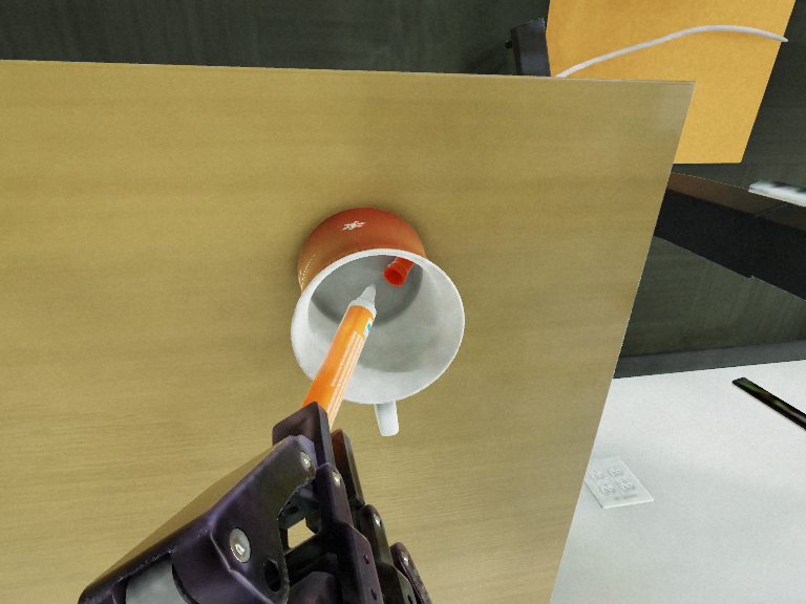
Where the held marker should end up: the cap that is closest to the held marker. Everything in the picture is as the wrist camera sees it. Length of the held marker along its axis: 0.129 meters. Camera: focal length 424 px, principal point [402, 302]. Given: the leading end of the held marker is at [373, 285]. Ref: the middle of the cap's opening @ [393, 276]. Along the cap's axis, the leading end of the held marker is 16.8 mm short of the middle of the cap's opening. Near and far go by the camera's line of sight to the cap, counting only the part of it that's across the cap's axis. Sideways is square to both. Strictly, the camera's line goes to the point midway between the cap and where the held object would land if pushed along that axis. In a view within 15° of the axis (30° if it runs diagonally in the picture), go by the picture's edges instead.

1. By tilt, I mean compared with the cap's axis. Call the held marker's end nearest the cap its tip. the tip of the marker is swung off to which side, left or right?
left

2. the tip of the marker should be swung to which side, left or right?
right

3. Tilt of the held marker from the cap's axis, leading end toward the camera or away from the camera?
Away

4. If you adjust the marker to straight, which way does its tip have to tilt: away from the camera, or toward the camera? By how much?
Toward the camera, 12 degrees

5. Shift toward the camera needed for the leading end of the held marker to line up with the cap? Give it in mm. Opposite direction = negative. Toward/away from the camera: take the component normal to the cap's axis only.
0

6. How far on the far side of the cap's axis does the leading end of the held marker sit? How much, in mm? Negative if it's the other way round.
0

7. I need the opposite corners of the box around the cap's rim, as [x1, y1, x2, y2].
[385, 268, 402, 284]

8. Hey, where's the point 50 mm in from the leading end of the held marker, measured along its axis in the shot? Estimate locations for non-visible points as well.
[349, 339]

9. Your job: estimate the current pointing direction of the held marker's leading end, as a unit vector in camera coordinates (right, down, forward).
[0.20, -0.61, 0.76]

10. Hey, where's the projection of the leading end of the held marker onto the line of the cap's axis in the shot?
[382, 292]

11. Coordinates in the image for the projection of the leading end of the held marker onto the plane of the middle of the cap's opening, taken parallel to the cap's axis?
[385, 269]
